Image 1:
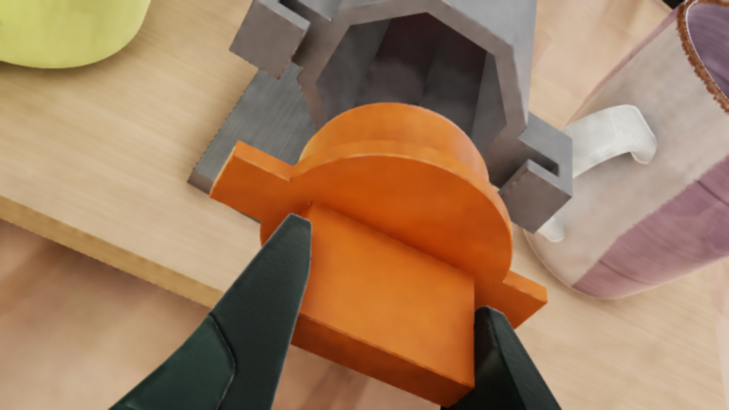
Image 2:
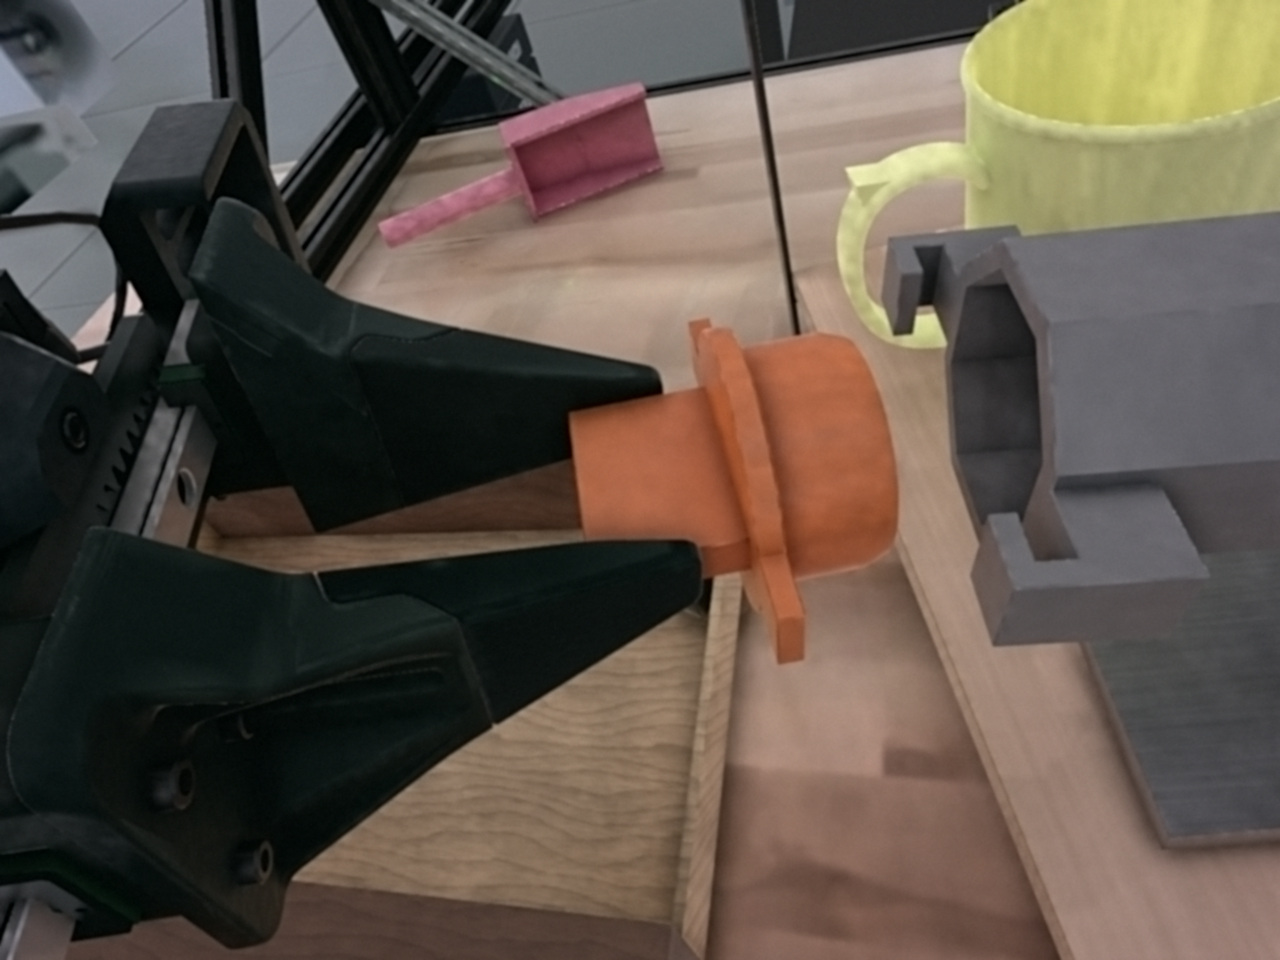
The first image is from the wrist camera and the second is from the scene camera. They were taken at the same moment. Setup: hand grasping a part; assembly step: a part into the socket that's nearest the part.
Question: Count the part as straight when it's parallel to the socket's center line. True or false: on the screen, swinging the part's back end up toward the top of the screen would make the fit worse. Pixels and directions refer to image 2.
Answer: False

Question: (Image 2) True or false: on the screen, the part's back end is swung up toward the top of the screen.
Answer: False

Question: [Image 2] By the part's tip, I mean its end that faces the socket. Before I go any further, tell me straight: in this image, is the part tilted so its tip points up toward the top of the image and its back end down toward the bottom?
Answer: Yes

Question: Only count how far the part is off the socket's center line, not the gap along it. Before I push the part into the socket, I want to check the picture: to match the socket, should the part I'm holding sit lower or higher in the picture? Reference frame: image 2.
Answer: higher

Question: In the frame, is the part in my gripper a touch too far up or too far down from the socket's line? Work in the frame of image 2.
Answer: down

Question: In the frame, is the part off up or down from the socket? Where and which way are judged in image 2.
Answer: down

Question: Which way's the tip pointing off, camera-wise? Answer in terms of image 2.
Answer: Away from the camera.

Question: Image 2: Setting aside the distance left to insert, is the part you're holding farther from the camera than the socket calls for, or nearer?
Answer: Farther
